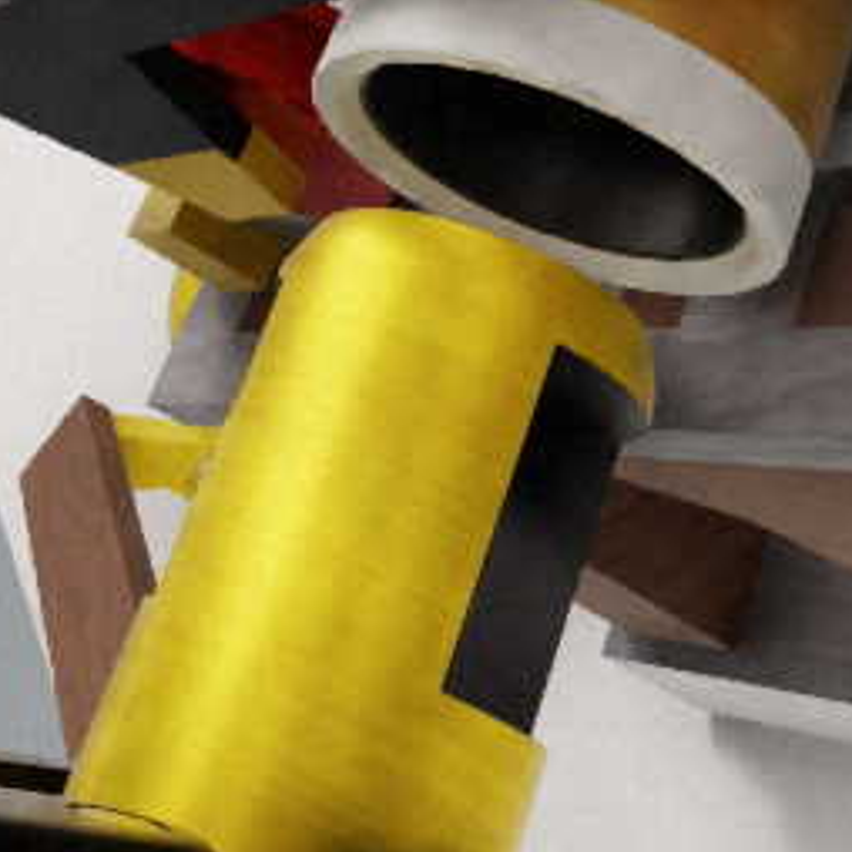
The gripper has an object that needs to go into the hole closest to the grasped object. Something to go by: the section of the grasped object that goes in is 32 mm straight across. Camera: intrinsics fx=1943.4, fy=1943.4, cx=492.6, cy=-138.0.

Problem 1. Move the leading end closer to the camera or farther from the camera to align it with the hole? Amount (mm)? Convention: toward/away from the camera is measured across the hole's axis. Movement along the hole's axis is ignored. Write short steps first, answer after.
Leading end at (483, 287), hole at (541, 175)
Gap along the axis ≈ 8.7 mm
Pushed straight in, it lands at (519, 192)
Its miss has a component of 23.2 px farther from the camera
Scale that way ≈ 4.05 px/mm
Offset = 23.2 / 4.05 = 5.7 mm
Answer: closer, 5.7 mm
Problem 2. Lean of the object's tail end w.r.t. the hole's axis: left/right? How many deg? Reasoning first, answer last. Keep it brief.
Leading end at (483, 287)
30 mm back along its center line: (351, 658)
If it were straight, that would be at (346, 656)
The difference has a component of 5.0 px right
At about 13.44 px/mm, that's 5.0 / 13.44 = 0.4 mm
Its tail end leans asin(0.4 / 30) = 1° that way, so its leading end points left
Answer: right, 1 deg
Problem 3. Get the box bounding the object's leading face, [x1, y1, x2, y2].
[316, 202, 657, 365]
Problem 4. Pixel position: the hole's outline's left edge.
(341, 98)
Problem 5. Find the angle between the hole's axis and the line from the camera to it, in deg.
70 deg
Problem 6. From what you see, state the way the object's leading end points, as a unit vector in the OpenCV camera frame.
[0.33, -0.81, 0.48]
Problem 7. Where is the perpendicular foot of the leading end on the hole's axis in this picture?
(505, 274)
